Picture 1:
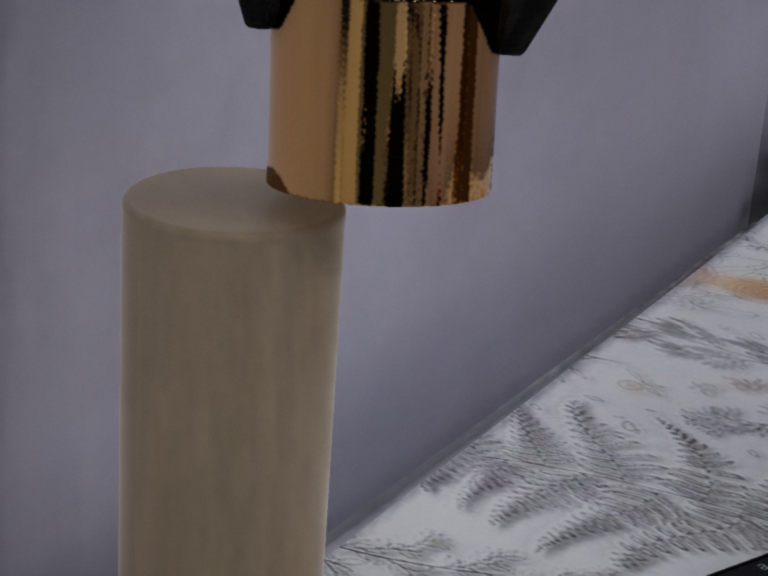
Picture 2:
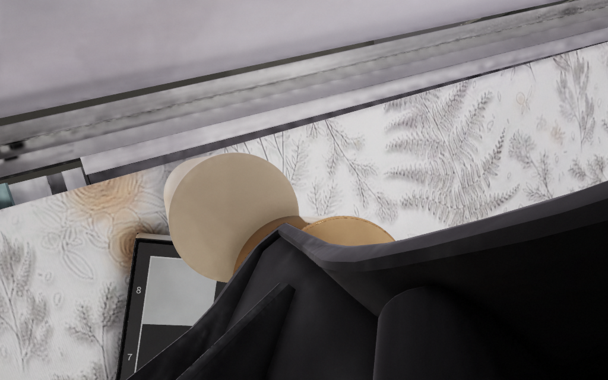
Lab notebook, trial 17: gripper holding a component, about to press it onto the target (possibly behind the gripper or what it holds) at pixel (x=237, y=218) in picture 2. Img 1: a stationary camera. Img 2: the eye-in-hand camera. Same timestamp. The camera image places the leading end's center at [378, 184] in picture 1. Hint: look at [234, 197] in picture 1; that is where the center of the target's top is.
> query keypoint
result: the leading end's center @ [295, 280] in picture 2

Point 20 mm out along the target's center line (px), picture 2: [249, 226]
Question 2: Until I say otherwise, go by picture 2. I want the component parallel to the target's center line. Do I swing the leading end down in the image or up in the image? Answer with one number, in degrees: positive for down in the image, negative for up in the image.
-5.9
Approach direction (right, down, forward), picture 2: [-0.31, -0.05, 0.95]
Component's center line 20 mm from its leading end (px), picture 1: [383, 79]
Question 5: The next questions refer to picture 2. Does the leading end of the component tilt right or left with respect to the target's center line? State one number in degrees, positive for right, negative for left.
-3.7
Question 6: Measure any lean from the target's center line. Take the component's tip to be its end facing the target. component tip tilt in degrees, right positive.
-3.7
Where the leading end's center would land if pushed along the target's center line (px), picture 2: [291, 276]
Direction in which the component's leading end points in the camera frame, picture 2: [-0.37, 0.05, 0.93]
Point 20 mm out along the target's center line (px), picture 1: [237, 95]
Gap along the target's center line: 5.2 mm
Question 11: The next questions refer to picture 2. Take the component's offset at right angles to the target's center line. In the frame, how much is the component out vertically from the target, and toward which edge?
20.6 mm, toward the bottom edge
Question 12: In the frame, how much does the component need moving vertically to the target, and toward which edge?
20.6 mm, toward the top edge
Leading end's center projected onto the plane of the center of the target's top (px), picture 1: [377, 210]
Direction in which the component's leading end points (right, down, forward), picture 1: [-0.04, 0.97, 0.25]
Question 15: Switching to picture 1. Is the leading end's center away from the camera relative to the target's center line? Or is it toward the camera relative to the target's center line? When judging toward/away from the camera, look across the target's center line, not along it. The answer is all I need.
Toward
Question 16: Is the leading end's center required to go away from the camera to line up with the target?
Yes
